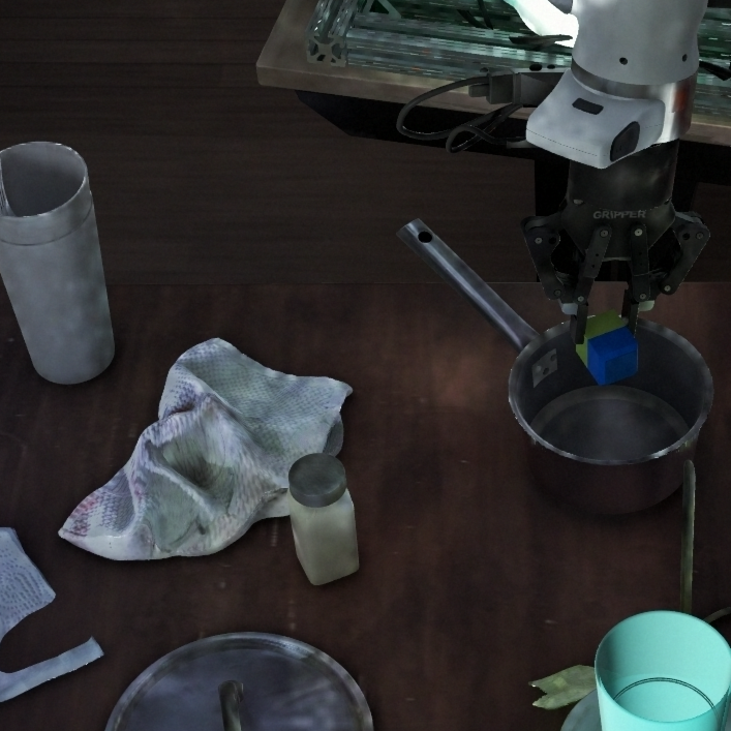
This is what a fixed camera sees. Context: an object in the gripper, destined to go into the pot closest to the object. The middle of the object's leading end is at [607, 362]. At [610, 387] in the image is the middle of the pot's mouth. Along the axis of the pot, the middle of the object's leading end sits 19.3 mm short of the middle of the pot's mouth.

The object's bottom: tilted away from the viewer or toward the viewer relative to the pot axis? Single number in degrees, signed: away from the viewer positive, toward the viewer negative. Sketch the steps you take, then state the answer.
If it were straight, the object would be seen about 43° from end-on
It's seen about 42° from end-on
Its top leans 43 - 42 = 1° toward the viewer, so its bottom points away from the viewer
Answer: 1

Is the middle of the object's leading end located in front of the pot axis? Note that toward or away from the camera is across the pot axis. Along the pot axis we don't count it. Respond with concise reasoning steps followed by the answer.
Bottom at [607, 362], pot at [610, 387]
Gap along the axis ≈ 19.3 mm
Pushed straight in, it lands at [606, 379]
Its miss has a component of 7.6 px away from the viewer
Scale that way ≈ 0.97 px/mm
Offset = 7.6 / 0.97 = 7.8 mm
Answer: No

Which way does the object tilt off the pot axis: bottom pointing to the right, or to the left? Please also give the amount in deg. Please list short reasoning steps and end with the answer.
Bottom at [607, 362]
30 mm back along its center line: [607, 335]
If it were straight, that would be at [607, 334]
The difference has a component of 0.3 px to the left
At about 1.36 px/mm, that's 0.3 / 1.36 = 0.2 mm
Its top leans asin(0.2 / 30) = 0° that way
Answer: 0°

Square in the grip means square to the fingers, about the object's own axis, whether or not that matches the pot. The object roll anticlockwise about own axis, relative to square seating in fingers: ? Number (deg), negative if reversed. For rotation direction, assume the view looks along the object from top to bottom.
16

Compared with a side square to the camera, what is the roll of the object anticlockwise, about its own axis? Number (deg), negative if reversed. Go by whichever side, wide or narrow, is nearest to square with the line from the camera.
28
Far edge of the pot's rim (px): [611, 318]
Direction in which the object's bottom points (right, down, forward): [0.09, 0.67, 0.73]
